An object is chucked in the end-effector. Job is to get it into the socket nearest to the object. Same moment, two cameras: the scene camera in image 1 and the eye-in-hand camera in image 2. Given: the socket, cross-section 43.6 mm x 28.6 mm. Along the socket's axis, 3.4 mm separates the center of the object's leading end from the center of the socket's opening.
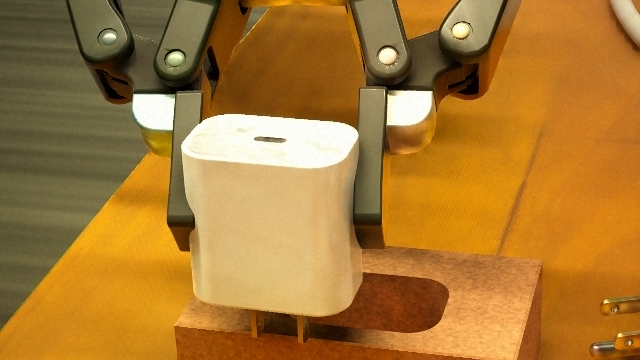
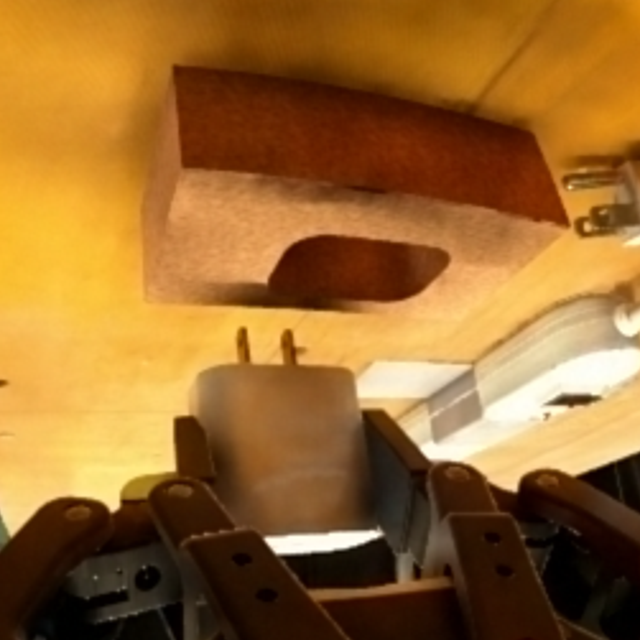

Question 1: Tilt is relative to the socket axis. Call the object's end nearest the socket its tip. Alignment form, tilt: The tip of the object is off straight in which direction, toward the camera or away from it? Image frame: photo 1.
The tip is off straight by 2° toward the camera.
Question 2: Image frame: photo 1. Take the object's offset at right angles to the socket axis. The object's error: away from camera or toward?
Toward the camera.
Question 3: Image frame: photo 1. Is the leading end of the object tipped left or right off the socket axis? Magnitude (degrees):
1° left
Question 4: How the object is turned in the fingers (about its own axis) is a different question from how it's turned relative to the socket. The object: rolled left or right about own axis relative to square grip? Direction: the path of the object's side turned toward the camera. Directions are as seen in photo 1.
left
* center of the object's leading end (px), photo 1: (281, 337)
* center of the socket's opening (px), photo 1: (367, 299)
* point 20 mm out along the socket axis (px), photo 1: (365, 237)
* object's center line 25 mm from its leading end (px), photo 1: (276, 254)
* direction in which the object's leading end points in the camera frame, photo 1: [0.04, 0.90, 0.44]
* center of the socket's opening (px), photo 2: (360, 271)
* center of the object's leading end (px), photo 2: (263, 330)
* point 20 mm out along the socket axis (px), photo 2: (375, 347)
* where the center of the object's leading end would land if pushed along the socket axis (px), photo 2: (262, 319)
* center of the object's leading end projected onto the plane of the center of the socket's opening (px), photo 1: (282, 348)
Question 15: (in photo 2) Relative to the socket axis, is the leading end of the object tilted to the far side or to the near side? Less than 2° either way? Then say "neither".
neither
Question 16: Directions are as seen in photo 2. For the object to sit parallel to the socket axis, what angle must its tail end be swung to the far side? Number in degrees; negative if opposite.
1
